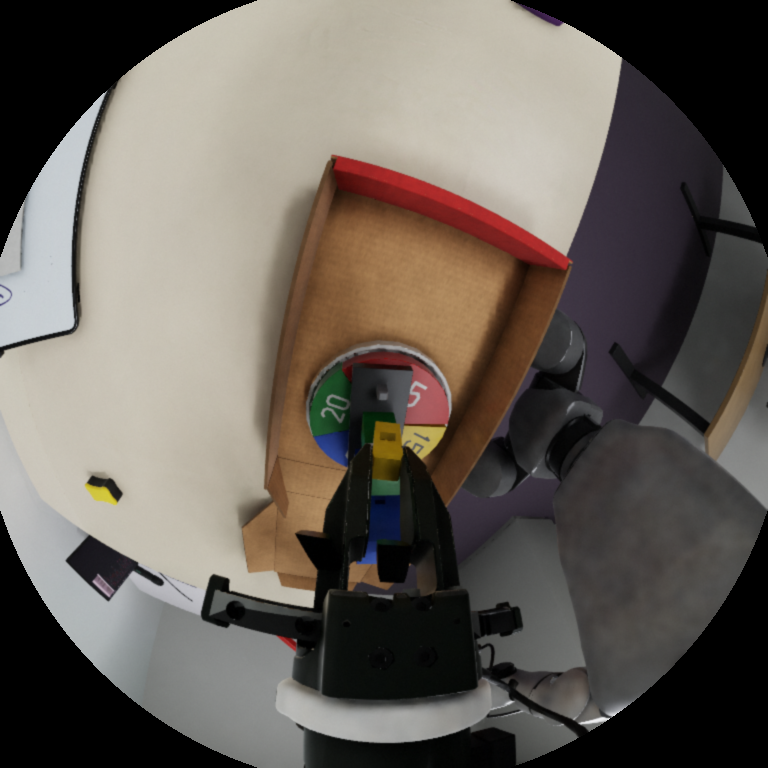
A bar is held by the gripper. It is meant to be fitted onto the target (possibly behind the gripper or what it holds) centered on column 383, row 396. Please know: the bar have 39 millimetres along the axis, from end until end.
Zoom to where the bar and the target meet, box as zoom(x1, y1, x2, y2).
zoom(330, 360, 460, 490)
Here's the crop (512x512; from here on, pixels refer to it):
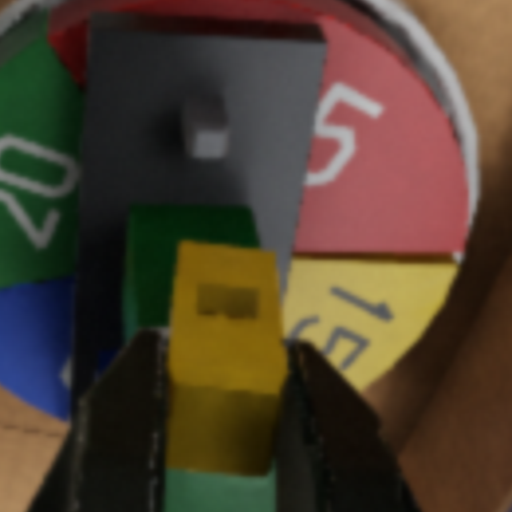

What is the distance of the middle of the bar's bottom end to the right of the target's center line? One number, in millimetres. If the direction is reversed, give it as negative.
-2

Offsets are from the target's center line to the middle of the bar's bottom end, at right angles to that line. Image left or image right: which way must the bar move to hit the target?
Image right

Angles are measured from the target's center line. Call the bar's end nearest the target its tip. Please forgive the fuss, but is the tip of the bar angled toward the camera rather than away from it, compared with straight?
No

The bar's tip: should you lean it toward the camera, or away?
toward

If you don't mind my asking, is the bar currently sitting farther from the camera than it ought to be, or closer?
farther

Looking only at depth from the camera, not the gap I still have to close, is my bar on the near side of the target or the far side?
It's on the far side.

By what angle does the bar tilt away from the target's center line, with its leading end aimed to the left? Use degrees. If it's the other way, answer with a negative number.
-4

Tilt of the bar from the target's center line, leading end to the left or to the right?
right

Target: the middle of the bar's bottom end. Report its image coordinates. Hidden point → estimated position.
[221, 288]

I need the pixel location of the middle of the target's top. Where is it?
[209, 145]

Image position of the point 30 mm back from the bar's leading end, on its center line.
[221, 393]

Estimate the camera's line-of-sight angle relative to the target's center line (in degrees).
30°

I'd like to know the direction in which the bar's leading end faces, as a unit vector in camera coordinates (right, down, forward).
[0.01, -0.26, 0.96]

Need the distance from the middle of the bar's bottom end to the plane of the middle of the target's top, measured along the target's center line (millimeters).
24 mm

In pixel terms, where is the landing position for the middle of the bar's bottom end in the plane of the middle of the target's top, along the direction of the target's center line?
[206, 200]
